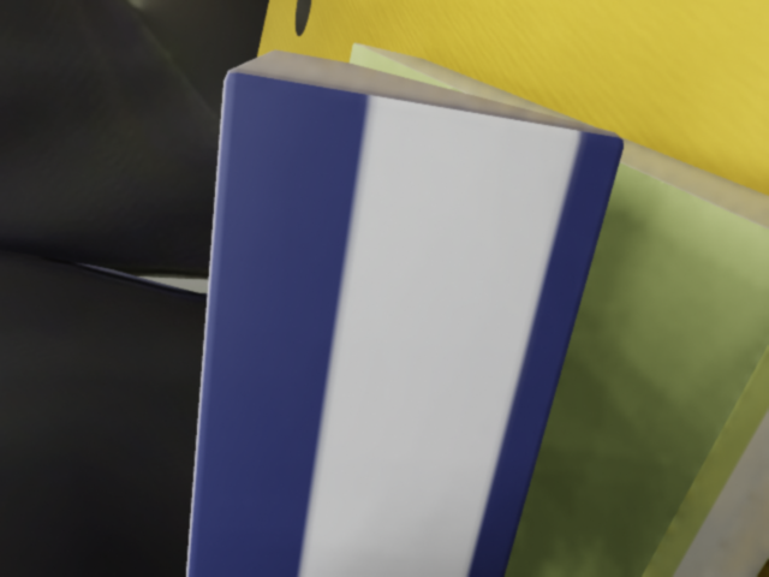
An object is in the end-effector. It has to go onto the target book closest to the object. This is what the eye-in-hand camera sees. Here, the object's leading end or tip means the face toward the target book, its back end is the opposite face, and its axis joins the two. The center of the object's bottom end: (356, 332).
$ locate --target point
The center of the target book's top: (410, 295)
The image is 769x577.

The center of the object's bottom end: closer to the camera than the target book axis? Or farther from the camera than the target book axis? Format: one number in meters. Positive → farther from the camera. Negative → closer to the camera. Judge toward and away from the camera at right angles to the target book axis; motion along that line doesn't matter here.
-0.032
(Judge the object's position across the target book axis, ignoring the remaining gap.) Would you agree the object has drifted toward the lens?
Yes
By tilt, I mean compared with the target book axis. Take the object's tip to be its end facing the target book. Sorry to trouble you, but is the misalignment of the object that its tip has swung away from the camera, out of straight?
No
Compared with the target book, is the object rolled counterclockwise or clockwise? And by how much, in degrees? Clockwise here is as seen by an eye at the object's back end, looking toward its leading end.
5 degrees counterclockwise
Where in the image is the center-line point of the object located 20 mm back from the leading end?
(292, 326)
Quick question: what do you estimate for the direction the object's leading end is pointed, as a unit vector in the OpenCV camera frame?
[0.98, 0.10, 0.20]
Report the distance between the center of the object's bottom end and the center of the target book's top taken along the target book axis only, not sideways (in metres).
0.034
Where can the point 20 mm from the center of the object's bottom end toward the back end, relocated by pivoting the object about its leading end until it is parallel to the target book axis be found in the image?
(294, 330)
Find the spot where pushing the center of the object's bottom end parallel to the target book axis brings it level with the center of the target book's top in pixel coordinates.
(450, 335)
